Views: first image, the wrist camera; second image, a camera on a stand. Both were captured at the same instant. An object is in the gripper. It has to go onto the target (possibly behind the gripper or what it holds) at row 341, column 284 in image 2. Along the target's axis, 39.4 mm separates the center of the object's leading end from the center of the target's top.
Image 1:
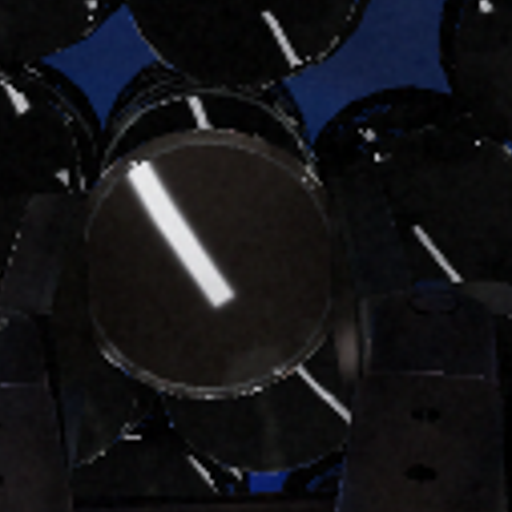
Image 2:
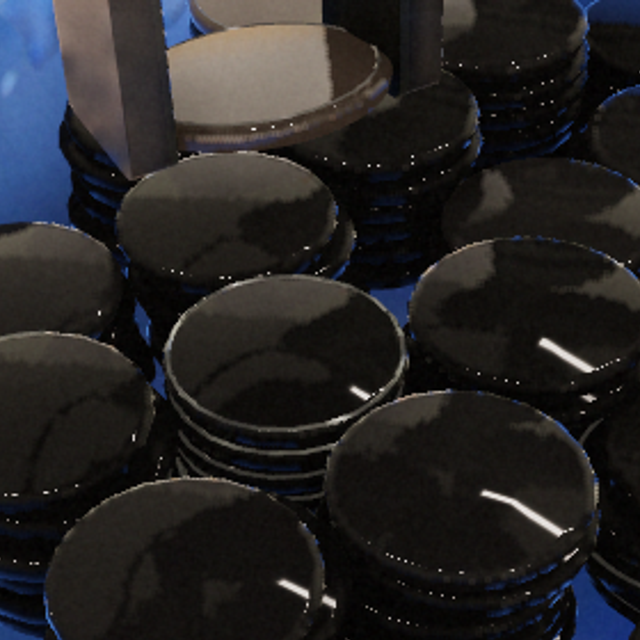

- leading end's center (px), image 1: (207, 262)
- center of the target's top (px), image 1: (206, 197)
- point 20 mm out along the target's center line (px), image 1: (208, 245)
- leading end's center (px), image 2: (255, 94)
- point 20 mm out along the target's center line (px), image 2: (279, 232)
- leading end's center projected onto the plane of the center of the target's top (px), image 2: (267, 320)
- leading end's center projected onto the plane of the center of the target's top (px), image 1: (204, 165)

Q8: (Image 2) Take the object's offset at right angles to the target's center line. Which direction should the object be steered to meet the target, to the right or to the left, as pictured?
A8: It should be steered to the right.

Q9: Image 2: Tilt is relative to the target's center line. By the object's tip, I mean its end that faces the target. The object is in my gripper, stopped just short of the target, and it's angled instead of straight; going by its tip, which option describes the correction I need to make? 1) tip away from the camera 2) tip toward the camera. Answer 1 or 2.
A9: 1

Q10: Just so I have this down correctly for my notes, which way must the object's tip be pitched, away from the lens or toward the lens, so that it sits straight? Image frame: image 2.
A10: Away

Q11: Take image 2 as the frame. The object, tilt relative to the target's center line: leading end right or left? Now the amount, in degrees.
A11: right, 4 degrees

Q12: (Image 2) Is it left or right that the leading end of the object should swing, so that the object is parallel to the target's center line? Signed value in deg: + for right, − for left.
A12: -4

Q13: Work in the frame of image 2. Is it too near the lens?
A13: No

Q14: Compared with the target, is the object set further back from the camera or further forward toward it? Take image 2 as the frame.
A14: Further back

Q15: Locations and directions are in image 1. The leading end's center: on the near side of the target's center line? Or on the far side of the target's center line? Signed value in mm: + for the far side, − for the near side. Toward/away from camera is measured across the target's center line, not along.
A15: -5.6

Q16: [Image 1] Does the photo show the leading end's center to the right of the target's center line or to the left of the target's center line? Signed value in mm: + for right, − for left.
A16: -0.2
